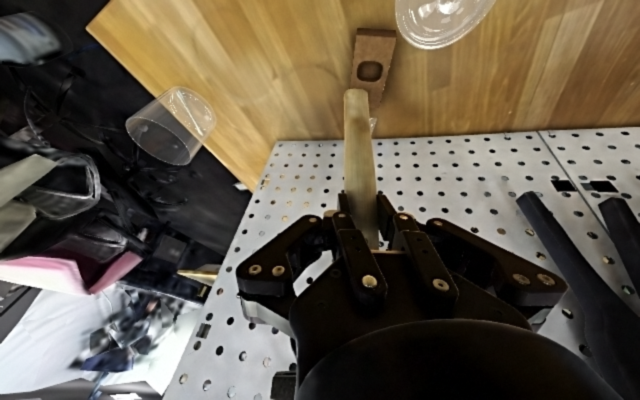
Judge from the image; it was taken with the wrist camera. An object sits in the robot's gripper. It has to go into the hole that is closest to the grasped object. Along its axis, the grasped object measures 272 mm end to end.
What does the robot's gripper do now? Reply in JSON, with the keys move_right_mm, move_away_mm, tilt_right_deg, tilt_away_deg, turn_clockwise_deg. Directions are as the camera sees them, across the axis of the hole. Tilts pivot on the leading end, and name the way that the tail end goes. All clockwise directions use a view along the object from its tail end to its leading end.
{"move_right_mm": 13.8, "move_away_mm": -13.2, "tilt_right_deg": -6, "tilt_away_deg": -9, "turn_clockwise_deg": 0}

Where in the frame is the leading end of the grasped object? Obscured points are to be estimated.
[355, 96]

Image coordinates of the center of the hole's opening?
[369, 71]

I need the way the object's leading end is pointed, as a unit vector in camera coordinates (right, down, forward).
[0.05, -0.89, 0.46]

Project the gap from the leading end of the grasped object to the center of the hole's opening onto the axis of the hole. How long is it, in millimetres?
Hard to tell at this size: roughly 20 to 50 mm. A closer look would help.

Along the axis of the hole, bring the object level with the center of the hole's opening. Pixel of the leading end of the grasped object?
[357, 83]
